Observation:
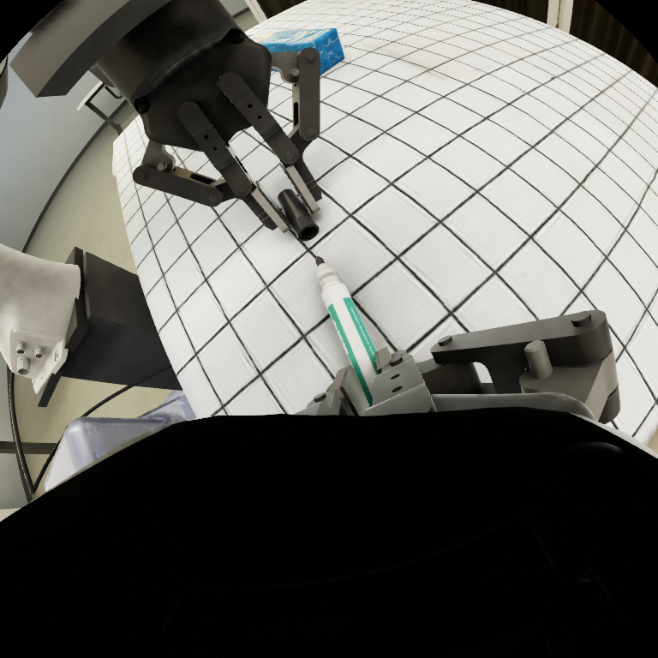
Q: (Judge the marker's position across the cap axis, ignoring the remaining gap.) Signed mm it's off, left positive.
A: 2.9 mm
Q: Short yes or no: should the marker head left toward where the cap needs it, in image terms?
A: No
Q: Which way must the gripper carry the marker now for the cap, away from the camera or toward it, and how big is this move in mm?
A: Away from the camera, 5.3 mm.
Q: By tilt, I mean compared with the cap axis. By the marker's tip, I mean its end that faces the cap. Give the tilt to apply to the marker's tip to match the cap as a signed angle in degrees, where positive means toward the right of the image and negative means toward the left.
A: -4°
